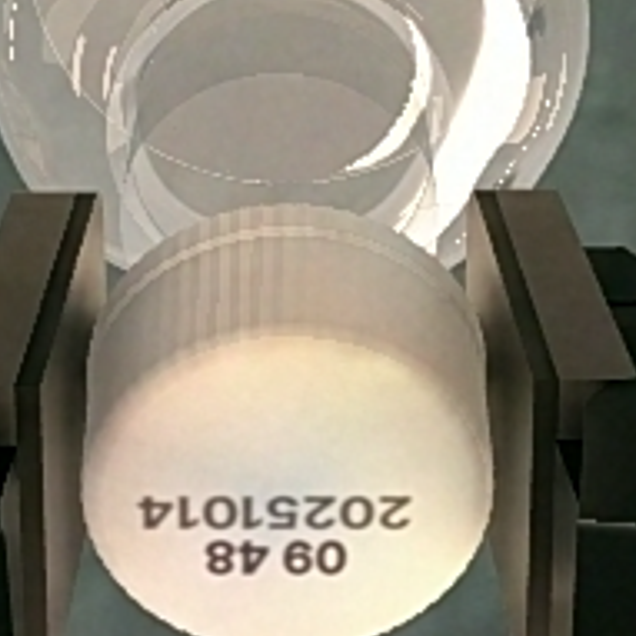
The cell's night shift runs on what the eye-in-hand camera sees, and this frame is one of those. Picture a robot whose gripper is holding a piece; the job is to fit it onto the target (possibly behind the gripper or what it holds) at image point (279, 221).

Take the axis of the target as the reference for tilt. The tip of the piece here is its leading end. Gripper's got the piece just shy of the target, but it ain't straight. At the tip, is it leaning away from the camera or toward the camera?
Toward
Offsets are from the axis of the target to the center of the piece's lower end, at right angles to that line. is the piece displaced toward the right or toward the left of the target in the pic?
toward the right
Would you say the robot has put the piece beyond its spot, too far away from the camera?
Yes
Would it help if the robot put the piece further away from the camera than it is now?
No
